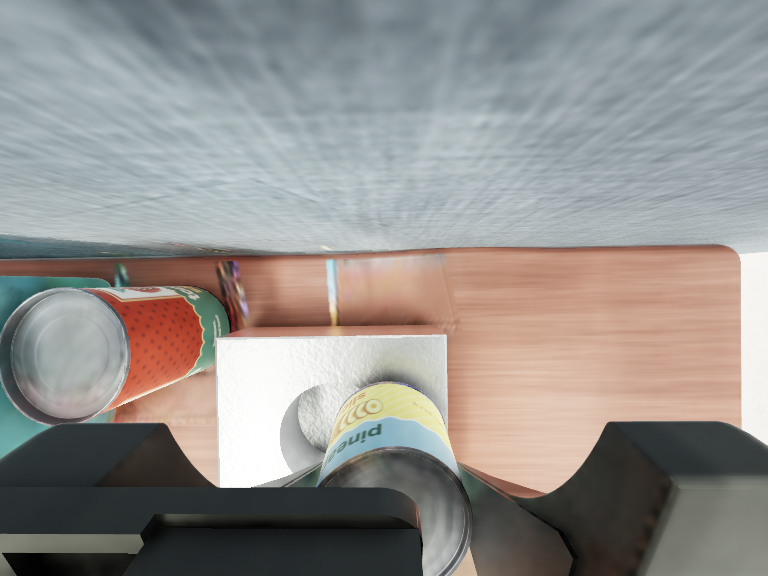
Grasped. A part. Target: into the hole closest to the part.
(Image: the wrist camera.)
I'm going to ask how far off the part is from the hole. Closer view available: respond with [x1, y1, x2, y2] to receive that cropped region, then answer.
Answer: [210, 226, 560, 576]
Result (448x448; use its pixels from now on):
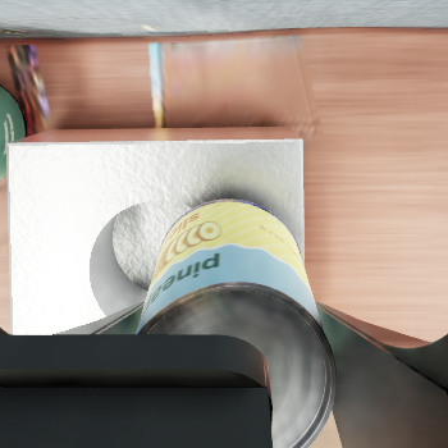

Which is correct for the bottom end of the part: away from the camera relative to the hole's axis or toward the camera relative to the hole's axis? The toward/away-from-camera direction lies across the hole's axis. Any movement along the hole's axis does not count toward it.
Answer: toward

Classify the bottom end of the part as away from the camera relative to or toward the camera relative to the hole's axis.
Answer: toward

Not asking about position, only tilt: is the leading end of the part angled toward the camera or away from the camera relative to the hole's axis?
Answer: toward

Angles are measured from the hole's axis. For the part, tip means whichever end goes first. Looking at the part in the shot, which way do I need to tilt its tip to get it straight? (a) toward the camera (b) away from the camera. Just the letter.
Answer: b

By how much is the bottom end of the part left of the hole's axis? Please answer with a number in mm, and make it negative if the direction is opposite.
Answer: -31.4

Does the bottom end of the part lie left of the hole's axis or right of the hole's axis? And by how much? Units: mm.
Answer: right, 31.4 mm
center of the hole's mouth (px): [158, 270]
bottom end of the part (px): [229, 266]
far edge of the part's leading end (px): [215, 330]
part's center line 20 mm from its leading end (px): [229, 299]
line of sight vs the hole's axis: 30°
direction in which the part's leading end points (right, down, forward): [0.02, -0.14, 0.99]
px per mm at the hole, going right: 2.1
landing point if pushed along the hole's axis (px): [229, 261]
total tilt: 7°
